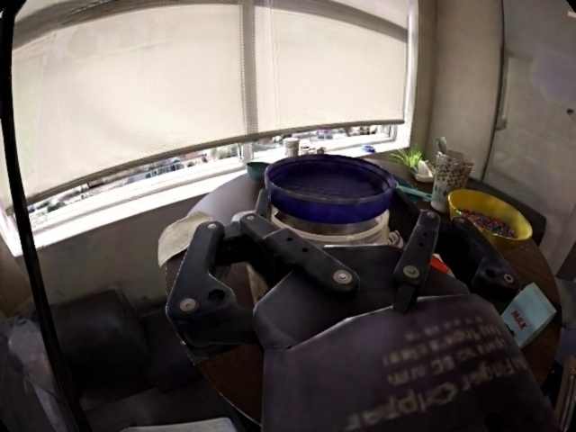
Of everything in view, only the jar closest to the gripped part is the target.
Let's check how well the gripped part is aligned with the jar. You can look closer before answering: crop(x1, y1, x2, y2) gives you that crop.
crop(210, 110, 430, 330)
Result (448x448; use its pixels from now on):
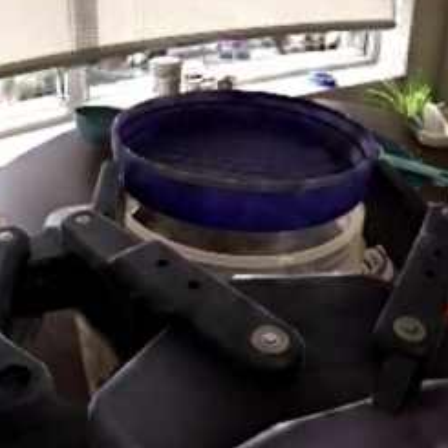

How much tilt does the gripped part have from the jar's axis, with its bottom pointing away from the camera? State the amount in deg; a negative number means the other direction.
-1

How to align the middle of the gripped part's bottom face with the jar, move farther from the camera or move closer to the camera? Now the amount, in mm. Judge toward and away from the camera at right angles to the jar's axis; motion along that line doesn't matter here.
closer, 5.3 mm

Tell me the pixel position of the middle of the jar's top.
(240, 184)

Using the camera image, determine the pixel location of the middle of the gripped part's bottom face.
(241, 167)

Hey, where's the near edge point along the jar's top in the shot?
(233, 260)

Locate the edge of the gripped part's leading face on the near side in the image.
(236, 234)

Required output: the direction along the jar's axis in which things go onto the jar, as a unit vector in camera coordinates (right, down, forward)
[0.01, 0.85, 0.52]

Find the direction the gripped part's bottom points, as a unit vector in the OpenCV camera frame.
[0.01, 0.86, 0.50]

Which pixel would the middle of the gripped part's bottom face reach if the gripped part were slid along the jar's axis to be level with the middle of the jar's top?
(240, 178)
